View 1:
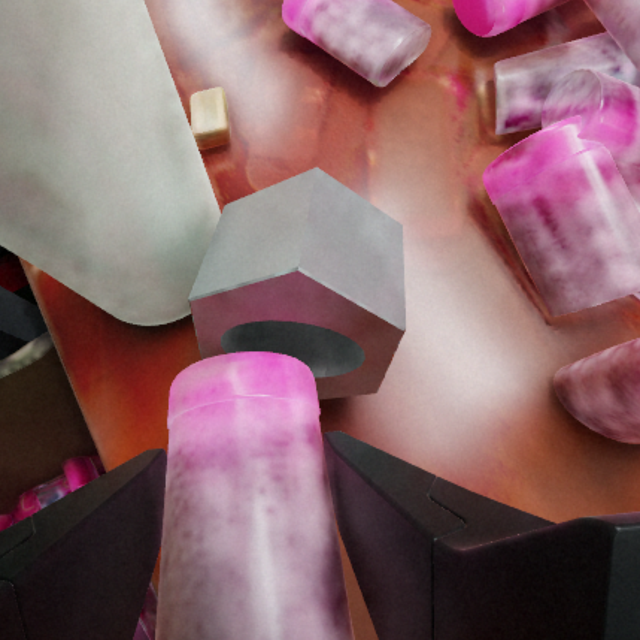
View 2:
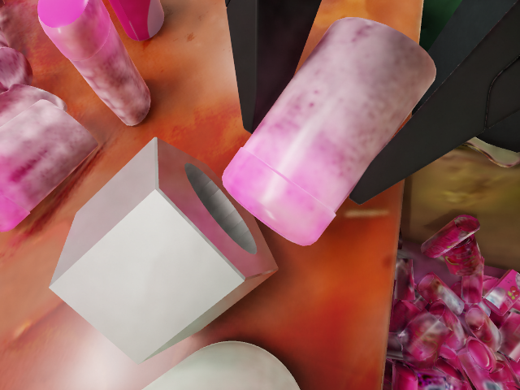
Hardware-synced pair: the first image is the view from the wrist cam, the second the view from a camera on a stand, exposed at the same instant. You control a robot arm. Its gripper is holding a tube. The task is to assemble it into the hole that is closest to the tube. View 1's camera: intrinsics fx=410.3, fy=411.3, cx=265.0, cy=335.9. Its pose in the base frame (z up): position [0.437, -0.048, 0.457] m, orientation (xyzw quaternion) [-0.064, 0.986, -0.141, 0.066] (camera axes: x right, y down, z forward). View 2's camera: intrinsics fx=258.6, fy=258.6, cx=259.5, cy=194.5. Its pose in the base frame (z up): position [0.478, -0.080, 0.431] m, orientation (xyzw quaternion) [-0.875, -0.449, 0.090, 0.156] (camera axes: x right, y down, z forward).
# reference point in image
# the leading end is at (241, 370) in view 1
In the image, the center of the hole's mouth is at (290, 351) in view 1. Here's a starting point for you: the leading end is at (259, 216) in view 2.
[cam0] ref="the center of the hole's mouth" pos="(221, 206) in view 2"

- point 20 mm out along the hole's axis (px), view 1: (279, 416)
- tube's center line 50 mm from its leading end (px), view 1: (251, 589)
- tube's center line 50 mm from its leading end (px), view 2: (354, 86)
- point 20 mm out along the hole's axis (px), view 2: (264, 168)
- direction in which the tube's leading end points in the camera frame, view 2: [-0.59, 0.81, 0.07]
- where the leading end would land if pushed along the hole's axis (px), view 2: (238, 233)
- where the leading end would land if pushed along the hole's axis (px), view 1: (248, 343)
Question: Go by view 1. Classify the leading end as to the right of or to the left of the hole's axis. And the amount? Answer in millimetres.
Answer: left, 12.0 mm
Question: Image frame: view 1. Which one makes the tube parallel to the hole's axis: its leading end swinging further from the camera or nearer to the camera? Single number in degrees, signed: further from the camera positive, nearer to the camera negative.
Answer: -3
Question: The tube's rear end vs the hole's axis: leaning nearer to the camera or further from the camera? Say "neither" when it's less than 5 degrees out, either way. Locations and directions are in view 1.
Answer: neither
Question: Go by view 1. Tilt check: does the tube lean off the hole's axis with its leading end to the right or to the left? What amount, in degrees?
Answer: left, 14 degrees
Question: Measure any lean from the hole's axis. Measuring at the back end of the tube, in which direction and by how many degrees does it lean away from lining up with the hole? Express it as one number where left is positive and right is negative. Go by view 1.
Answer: -14°
